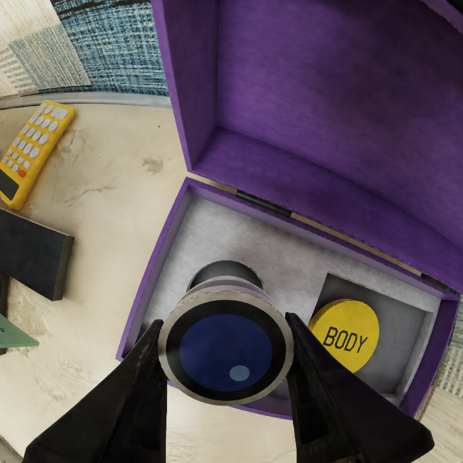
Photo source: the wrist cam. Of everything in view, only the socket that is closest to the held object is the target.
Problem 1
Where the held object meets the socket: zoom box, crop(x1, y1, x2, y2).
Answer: crop(160, 230, 310, 380)
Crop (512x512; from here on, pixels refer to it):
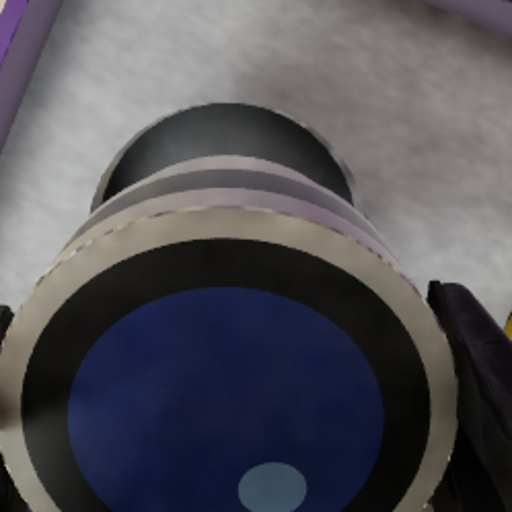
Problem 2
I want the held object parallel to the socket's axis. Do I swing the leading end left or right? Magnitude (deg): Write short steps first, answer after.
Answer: Leading end at (227, 297)
30 mm back along its center line: (226, 372)
If it were straight, that would be at (229, 345)
The difference has a component of 2.9 px left
At about 7.64 px/mm, that's 2.9 / 7.64 = 0.4 mm
Its back end leans asin(0.4 / 30) = 1° that way, so its leading end points right
=> 1° left
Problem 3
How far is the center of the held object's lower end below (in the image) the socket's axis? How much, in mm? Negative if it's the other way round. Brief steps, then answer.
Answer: Leading end at (227, 297), socket at (227, 242)
Gap along the axis ≈ 28.2 mm
Pushed straight in, it lands at (226, 267)
Its miss has a component of 24.9 px down in the image
Scale that way ≈ 4.81 px/mm
Offset = 24.9 / 4.81 = 5.2 mm
=> 5.2
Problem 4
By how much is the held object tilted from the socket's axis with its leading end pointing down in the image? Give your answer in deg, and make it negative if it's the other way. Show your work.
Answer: Leading end at (227, 297)
30 mm back along its center line: (226, 372)
If it were straight, that would be at (229, 345)
The difference has a component of 27.7 px down in the image
At about 7.09 px/mm, that's 27.7 / 7.09 = 3.9 mm
Its back end leans asin(3.9 / 30) = 7° that way, so its leading end points up in the image
=> -7
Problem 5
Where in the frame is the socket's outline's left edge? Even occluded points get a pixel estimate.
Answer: (85, 239)
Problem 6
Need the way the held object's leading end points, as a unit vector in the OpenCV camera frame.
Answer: [-0.01, 0.02, 1.00]
